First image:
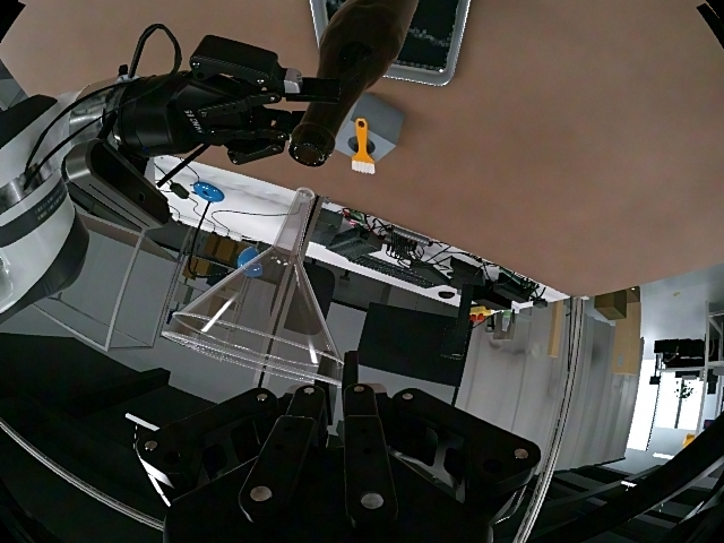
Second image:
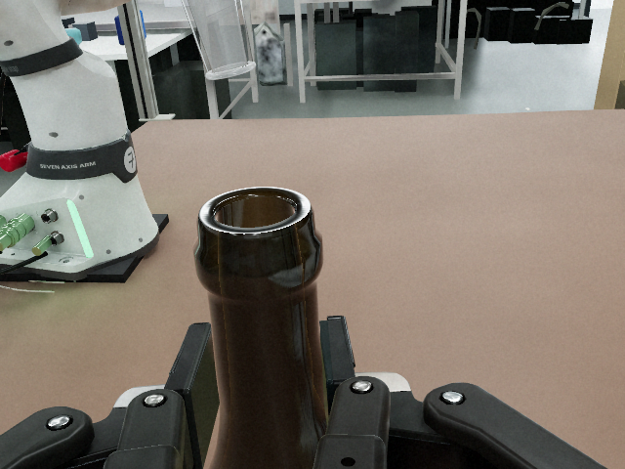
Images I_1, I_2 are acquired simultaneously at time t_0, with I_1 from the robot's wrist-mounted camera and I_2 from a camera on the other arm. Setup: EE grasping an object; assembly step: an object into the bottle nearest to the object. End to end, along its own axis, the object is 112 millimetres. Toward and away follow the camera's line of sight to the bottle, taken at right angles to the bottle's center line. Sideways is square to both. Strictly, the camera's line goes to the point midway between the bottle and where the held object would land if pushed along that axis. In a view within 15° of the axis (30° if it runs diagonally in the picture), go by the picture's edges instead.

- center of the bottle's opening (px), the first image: [306, 155]
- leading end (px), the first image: [305, 192]
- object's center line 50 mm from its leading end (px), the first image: [282, 260]
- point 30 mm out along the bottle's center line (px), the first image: [292, 190]
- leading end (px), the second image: [231, 73]
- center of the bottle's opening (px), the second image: [255, 208]
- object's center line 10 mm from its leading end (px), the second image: [220, 30]
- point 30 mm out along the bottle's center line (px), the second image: [242, 86]
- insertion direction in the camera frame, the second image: [0.05, 0.89, 0.46]
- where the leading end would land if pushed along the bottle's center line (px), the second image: [244, 193]
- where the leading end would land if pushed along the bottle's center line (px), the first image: [320, 155]
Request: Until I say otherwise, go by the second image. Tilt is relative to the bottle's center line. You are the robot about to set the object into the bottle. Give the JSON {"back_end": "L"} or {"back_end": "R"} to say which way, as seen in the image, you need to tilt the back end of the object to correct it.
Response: {"back_end": "R"}
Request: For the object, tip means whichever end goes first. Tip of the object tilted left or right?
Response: Right
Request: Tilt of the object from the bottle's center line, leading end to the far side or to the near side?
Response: near side
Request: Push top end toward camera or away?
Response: toward
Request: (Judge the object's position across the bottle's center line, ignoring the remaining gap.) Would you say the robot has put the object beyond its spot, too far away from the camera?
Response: Yes
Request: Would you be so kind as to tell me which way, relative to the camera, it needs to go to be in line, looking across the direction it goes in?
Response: Toward the camera
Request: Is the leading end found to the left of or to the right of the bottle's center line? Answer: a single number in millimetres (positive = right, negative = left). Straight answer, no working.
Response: -2
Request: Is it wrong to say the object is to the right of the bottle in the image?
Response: Yes
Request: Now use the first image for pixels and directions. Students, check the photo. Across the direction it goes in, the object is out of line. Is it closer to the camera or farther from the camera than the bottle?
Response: Closer
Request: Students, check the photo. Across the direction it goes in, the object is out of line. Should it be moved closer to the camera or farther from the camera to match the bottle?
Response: Farther
